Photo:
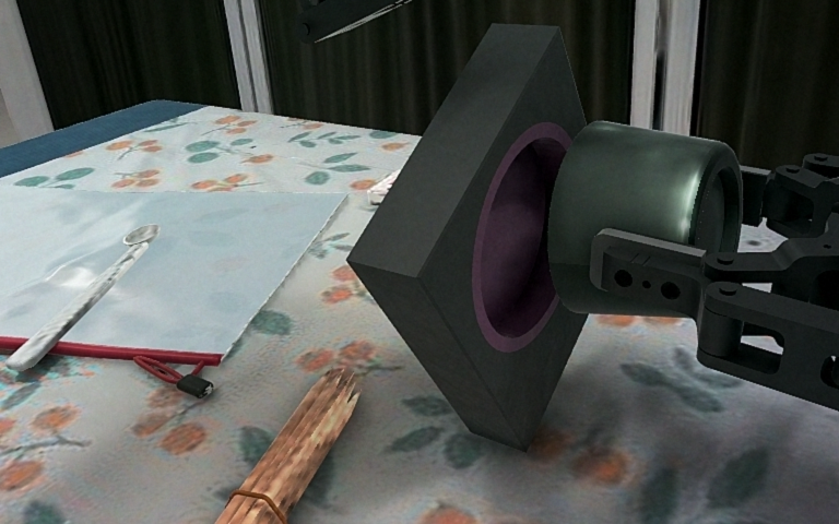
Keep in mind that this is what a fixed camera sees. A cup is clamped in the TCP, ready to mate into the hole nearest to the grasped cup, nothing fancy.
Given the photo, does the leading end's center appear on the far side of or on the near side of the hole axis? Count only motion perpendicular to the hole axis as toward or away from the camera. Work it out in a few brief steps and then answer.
Leading end at (592, 218), hole at (532, 239)
Gap along the axis ≈ 13.6 mm
Pushed straight in, it lands at (561, 212)
Its miss has a component of 23.1 px to the far side
Scale that way ≈ 1.04 px/mm
Offset = 23.1 / 1.04 = 22.2 mm
Final answer: Far side

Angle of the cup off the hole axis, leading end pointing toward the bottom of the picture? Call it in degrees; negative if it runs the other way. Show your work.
Leading end at (592, 218)
50 mm back along its center line: (719, 231)
If it were straight, that would be at (719, 240)
The difference has a component of 8.6 px toward the top of the picture
At about 2.73 px/mm, that's 8.6 / 2.73 = 3.2 mm
Its tail end leans asin(3.2 / 50) = 4° that way, so its leading end points toward the bottom of the picture
Final answer: 4

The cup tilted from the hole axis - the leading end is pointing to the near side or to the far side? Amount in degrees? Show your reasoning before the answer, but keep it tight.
Leading end at (592, 218)
50 mm back along its center line: (719, 231)
If it were straight, that would be at (719, 240)
The difference has a component of 1.5 px to the near side
At about 0.65 px/mm, that's 1.5 / 0.65 = 2.3 mm
Its tail end leans asin(2.3 / 50) = 3° that way, so its leading end points to the far side
Final answer: 3 degrees to the far side

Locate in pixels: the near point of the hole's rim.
(484, 232)

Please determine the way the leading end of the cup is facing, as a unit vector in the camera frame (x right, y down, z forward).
[-0.80, -0.13, 0.58]

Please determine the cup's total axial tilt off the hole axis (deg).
5

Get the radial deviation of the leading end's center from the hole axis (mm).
25.6
